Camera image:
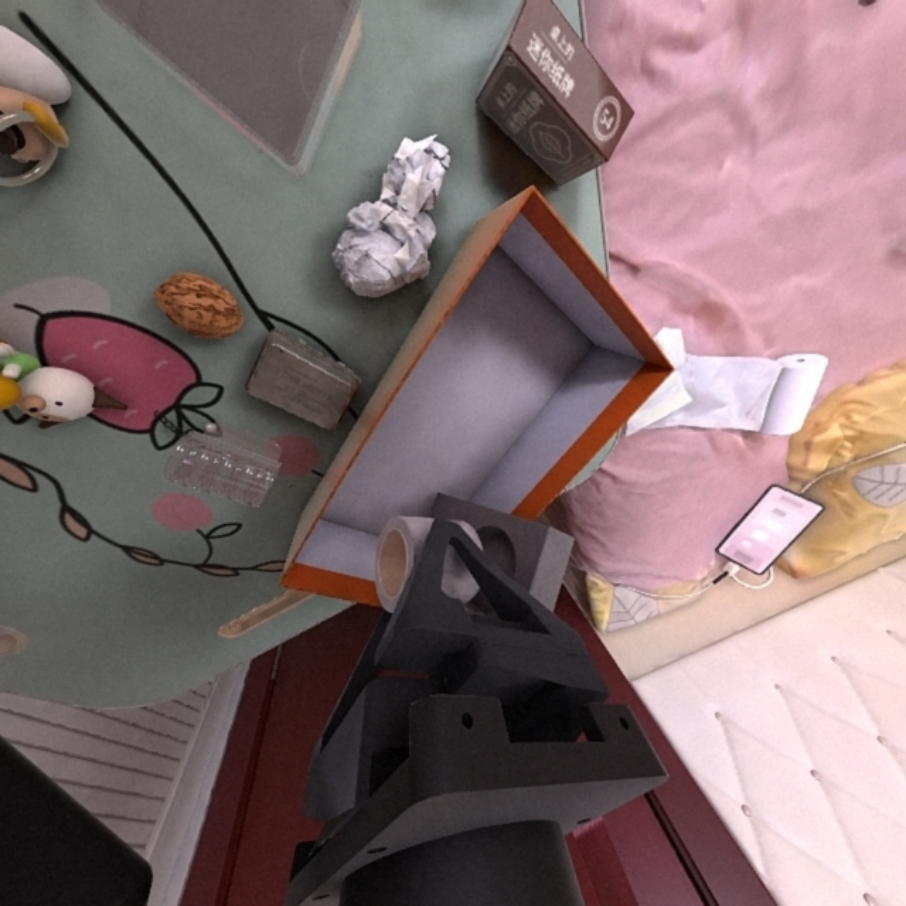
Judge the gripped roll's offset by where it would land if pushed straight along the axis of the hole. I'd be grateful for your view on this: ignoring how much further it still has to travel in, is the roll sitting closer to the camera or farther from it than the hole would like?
farther
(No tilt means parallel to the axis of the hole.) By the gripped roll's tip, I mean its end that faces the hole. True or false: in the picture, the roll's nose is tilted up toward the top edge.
True
